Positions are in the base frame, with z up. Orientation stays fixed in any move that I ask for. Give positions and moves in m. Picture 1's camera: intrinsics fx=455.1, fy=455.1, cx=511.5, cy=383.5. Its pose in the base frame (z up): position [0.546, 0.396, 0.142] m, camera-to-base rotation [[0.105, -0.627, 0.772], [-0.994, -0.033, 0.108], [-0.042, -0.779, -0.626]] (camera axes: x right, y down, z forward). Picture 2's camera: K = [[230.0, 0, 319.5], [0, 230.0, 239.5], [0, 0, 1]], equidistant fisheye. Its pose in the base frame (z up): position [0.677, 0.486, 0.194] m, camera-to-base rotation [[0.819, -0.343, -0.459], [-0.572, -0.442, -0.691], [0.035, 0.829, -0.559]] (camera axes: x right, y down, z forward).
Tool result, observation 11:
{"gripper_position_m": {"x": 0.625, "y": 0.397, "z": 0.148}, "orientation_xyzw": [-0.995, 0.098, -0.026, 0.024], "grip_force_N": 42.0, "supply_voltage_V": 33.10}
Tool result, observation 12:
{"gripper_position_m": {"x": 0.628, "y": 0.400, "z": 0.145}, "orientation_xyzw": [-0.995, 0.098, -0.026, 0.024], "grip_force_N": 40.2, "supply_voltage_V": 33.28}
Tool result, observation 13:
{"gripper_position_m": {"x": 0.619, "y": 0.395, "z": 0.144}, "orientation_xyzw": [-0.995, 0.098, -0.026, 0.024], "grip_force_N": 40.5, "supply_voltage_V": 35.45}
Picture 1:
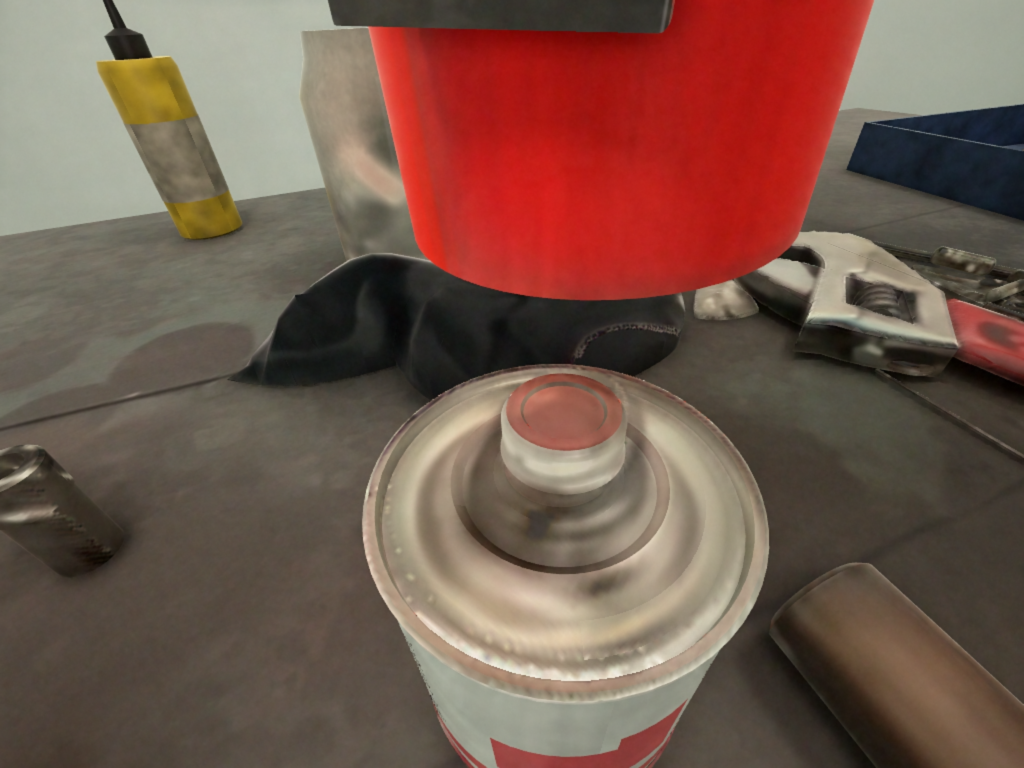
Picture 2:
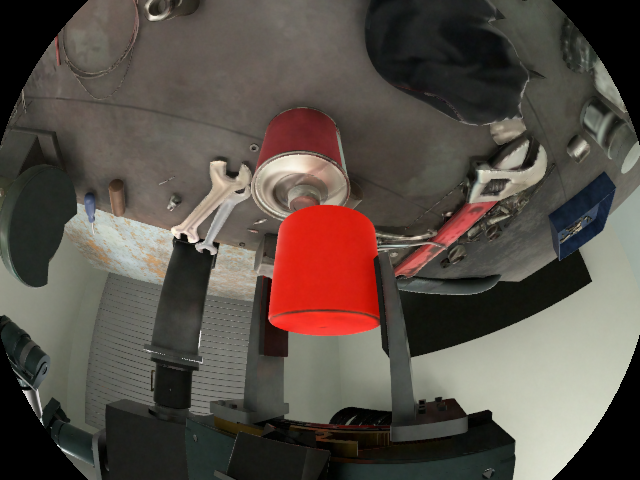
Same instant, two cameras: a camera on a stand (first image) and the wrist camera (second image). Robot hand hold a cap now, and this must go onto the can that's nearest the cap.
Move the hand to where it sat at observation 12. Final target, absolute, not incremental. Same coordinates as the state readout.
{"x": 0.628, "y": 0.400, "z": 0.145}
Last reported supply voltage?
35.45 V
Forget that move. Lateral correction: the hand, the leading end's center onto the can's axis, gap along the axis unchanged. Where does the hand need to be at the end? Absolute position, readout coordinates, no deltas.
{"x": 0.605, "y": 0.399, "z": 0.144}
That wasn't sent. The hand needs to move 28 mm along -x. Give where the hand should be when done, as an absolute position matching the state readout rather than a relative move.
{"x": 0.591, "y": 0.395, "z": 0.144}
